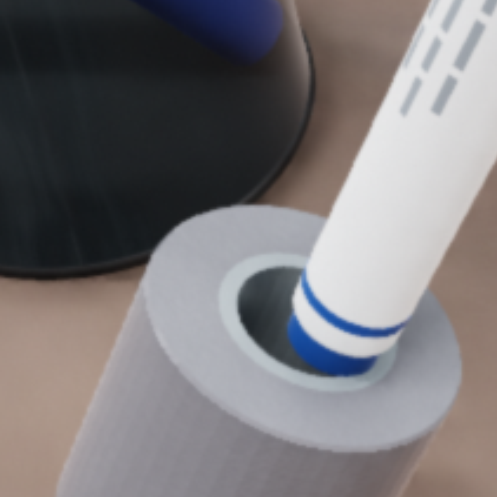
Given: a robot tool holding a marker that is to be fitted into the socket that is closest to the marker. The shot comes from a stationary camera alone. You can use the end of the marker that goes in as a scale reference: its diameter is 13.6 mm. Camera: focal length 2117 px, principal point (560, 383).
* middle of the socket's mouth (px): (309, 320)
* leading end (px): (331, 343)
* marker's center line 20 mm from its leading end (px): (391, 225)
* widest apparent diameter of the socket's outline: 152 px
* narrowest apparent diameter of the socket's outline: 98 px
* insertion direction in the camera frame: [-0.41, 0.66, 0.63]
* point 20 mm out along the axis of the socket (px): (368, 201)
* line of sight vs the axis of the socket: 49°
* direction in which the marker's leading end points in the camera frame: [-0.41, 0.65, 0.64]
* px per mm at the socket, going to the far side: 5.4

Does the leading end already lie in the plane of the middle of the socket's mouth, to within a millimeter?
yes
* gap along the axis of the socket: 0.2 mm
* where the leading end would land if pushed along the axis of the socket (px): (331, 344)

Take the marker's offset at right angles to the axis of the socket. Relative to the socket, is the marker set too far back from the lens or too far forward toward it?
Too far forward toward the lens, 2.0 mm.

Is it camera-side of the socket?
Yes.

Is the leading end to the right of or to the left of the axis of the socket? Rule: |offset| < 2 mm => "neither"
right

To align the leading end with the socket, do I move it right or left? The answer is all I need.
left

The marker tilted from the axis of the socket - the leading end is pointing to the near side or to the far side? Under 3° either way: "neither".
neither

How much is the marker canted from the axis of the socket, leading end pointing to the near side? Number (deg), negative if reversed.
-1
